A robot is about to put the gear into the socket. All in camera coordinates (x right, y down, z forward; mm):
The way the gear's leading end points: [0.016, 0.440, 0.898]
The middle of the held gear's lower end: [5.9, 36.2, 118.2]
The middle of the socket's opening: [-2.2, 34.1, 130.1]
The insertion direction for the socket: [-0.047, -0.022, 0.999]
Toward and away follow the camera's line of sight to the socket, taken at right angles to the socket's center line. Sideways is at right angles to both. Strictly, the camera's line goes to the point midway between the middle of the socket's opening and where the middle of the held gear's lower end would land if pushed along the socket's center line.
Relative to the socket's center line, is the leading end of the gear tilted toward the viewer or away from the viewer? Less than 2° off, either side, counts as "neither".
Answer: Away
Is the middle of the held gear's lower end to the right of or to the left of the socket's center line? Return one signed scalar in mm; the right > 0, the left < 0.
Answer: 7
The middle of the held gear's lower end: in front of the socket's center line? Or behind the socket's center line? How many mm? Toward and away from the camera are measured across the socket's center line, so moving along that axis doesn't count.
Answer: 3 mm behind
